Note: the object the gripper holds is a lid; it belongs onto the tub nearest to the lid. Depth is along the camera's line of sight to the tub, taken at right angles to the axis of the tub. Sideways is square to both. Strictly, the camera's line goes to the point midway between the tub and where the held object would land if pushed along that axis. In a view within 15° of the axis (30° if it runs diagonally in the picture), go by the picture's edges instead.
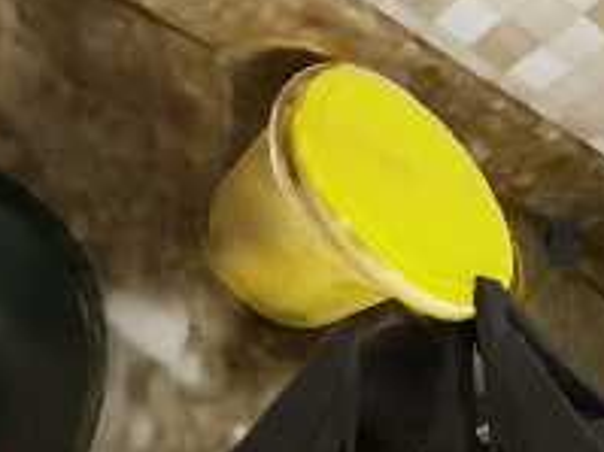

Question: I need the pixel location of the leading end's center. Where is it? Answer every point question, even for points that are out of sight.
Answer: [402, 191]
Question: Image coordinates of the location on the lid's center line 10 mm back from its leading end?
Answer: [418, 178]
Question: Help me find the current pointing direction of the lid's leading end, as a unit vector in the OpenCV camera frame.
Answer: [-0.71, 0.59, 0.39]
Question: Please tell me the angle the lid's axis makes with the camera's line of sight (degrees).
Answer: 61.1
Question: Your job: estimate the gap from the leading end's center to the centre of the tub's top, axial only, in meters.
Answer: 0.013
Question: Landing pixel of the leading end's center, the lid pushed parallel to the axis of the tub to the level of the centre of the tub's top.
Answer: [382, 205]
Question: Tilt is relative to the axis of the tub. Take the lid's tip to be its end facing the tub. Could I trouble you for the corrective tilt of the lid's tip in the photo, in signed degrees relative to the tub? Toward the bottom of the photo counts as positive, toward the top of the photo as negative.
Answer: -3.4°
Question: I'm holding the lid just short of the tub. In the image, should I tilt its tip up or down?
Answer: Up
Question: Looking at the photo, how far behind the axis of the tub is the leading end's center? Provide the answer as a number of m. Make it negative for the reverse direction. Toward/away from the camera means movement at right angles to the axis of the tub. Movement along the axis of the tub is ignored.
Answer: -0.015
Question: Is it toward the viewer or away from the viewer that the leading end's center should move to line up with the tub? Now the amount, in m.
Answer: 0.015 m away
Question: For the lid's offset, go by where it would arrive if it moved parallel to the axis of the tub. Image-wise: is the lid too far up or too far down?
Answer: Too far down
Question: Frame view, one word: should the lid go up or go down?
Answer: up
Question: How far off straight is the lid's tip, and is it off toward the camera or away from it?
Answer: 10.0°, toward the camera
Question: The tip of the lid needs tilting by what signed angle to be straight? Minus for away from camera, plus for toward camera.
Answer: -10.0°
